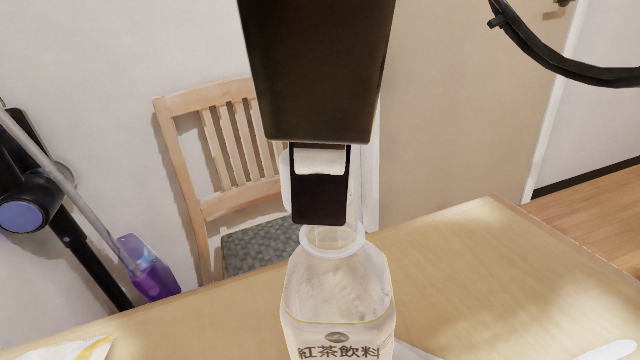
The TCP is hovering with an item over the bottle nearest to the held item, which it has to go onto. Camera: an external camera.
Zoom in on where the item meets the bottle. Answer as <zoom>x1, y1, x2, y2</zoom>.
<zoom>260, 120, 400, 260</zoom>
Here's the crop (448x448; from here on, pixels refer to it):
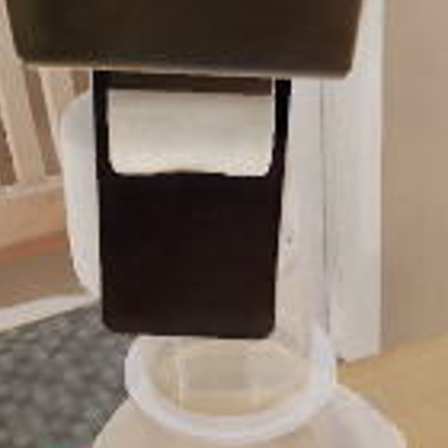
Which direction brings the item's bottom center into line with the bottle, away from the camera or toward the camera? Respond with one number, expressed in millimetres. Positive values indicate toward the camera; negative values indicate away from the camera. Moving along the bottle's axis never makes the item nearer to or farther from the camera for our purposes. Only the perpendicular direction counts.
-1
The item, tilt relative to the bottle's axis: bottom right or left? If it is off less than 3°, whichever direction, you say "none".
none
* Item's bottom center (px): (186, 246)
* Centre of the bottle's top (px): (220, 251)
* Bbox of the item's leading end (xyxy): [74, 189, 299, 313]
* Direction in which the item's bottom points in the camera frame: [0.10, 0.87, 0.49]
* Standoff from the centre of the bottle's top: 2 mm
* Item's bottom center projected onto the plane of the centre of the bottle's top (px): (187, 258)
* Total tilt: 1.3°
